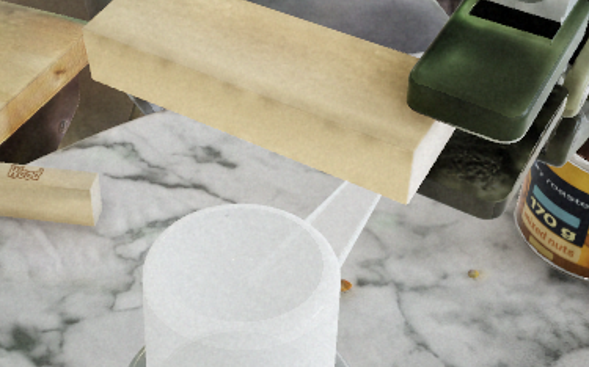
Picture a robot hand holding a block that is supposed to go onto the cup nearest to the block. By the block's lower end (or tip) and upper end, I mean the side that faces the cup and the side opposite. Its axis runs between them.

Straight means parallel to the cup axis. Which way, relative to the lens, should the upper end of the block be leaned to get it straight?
Away from the lens
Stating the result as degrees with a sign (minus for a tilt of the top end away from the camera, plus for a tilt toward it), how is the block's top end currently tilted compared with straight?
+8.9°
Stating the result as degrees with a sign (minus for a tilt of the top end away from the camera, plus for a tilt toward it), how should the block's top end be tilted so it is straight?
-8.9°
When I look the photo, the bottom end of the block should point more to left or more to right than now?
left
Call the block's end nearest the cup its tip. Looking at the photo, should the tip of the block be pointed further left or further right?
It should be pointed further left.
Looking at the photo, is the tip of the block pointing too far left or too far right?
It's pointing too far right.
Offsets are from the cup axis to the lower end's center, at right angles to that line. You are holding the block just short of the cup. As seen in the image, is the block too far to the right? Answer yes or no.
Yes
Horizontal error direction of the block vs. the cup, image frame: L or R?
R
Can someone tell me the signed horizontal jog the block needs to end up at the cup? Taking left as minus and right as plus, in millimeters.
-4.8 mm
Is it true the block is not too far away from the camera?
No
